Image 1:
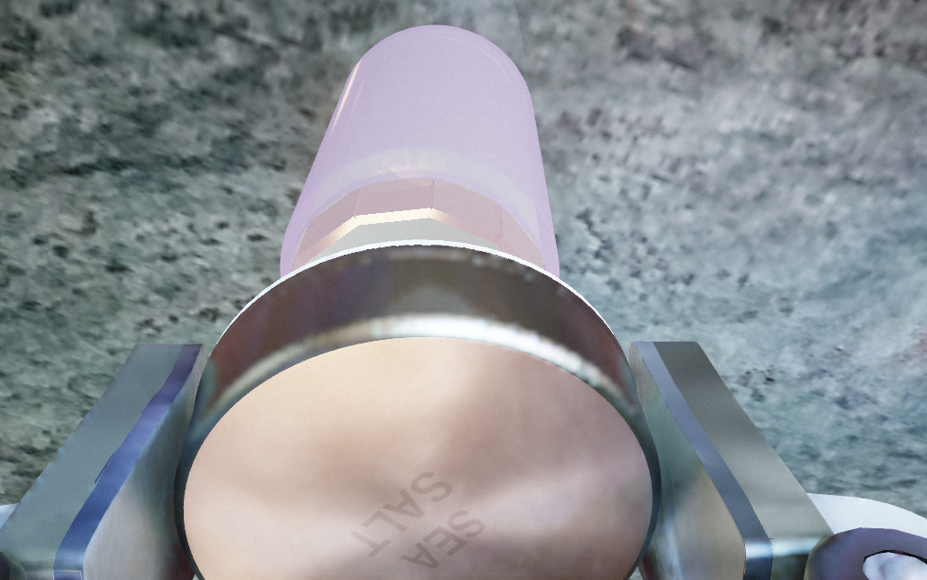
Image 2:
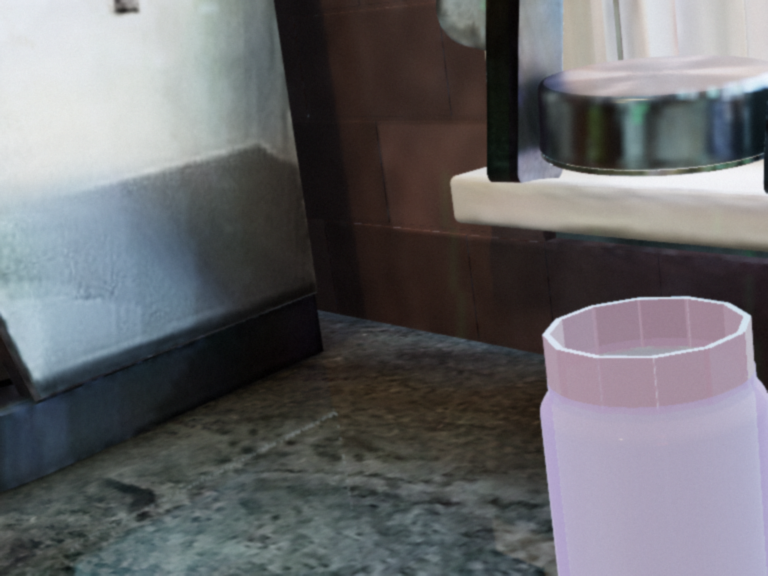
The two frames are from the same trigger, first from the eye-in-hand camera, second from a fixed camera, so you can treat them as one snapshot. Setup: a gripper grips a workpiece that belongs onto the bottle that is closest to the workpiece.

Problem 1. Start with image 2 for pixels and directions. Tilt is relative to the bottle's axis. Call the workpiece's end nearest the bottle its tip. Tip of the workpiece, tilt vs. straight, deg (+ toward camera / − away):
-4°
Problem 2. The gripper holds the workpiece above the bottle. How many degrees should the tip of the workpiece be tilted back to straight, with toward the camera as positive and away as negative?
+4°
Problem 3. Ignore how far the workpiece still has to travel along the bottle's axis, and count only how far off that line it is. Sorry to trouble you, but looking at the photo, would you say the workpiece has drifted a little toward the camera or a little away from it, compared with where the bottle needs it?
away
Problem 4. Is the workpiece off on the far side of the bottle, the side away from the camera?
Yes
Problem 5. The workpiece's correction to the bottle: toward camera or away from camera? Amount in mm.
Toward camera, 7.9 mm.
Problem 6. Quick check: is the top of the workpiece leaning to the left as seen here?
No.
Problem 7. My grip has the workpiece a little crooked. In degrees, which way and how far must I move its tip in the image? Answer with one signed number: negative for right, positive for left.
-3°
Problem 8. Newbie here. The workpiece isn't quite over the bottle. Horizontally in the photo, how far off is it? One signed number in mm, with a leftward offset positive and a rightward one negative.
-5.4 mm
